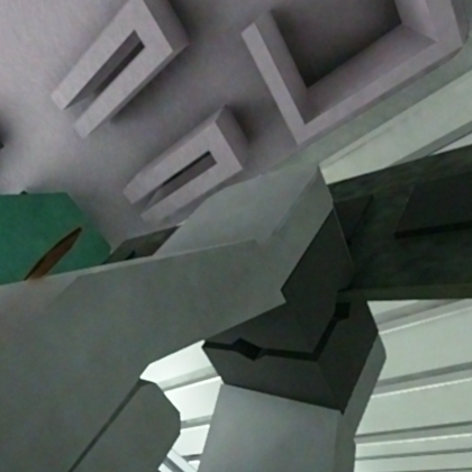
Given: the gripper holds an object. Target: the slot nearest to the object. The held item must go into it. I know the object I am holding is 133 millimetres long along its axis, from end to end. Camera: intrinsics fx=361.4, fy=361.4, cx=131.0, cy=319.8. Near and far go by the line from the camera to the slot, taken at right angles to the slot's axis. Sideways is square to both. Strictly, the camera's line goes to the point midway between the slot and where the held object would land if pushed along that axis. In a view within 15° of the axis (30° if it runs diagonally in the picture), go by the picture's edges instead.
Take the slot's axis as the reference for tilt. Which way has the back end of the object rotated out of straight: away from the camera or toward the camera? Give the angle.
Toward the camera, 4°
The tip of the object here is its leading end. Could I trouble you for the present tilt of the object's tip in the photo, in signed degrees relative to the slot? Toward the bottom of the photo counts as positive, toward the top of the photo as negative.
-7°
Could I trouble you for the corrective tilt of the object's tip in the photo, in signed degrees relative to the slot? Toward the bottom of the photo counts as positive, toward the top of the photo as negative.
+7°
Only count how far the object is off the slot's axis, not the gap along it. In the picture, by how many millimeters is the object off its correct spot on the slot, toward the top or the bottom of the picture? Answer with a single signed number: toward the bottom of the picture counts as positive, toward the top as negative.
+11 mm
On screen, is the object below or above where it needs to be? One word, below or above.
below
